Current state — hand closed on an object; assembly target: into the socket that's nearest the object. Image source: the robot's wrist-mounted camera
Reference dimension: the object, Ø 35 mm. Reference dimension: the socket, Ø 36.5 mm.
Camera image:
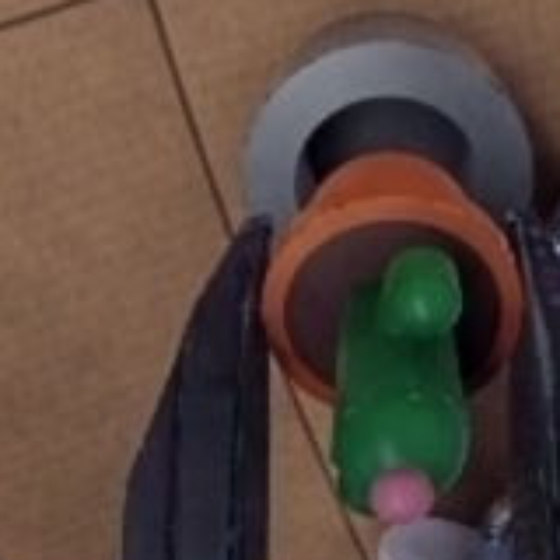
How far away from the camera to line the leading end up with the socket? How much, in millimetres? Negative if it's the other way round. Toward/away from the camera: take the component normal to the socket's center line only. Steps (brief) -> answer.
Leading end at (389, 228), socket at (387, 186)
Gap along the axis ≈ 23.8 mm
Pushed straight in, it lands at (387, 178)
Its miss has a component of 7.7 px closer to the camera
Scale that way ≈ 4.79 px/mm
Offset = 7.7 / 4.79 = 1.6 mm
=> 1.6
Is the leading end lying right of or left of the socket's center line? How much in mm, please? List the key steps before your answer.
Leading end at (389, 228), socket at (387, 186)
Gap along the axis ≈ 23.8 mm
Pushed straight in, it lands at (387, 178)
Its miss has a component of 0.0 px left
Scale that way ≈ 5.15 px/mm
Offset = 0.0 / 5.15 = 0.0 mm
=> 0.0 mm
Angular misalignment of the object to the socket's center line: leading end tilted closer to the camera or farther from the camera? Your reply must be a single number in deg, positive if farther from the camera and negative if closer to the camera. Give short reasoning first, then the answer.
If it were straight, the object would be seen about 24° from end-on
It's seen about 25° from end-on
Its back end leans 25 - 24 = 1° farther from the camera, so its leading end points closer to the camera
=> -1
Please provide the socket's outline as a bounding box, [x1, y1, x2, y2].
[294, 96, 480, 269]
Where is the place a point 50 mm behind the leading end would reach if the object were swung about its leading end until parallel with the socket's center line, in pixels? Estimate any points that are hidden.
(395, 410)
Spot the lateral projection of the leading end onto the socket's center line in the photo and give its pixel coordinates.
(389, 237)
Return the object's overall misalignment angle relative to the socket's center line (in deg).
1°
